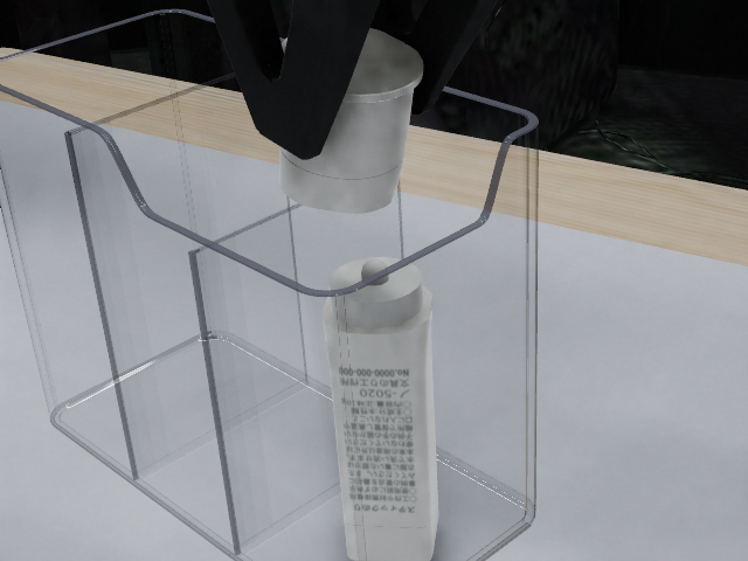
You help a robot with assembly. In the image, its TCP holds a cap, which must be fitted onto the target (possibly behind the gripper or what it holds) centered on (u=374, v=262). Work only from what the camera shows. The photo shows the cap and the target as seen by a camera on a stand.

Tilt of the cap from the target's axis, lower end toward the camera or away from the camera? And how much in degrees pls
Away, 8.9°
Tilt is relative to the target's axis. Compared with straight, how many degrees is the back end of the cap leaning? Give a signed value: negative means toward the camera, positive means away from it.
-8.9°
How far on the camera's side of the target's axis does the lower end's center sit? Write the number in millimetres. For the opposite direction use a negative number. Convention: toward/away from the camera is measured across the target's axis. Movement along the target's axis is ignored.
+1.7
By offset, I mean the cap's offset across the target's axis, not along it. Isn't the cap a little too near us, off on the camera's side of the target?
Yes
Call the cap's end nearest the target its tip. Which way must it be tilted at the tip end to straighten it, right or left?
right
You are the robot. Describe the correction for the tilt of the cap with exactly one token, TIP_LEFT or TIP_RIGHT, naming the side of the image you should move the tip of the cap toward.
TIP_RIGHT
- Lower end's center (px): [339, 179]
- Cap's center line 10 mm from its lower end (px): [343, 134]
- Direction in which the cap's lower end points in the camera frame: [-0.09, 0.79, 0.61]
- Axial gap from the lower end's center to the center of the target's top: 19.6 mm
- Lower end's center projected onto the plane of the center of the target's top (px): [347, 268]
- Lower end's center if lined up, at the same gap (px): [368, 173]
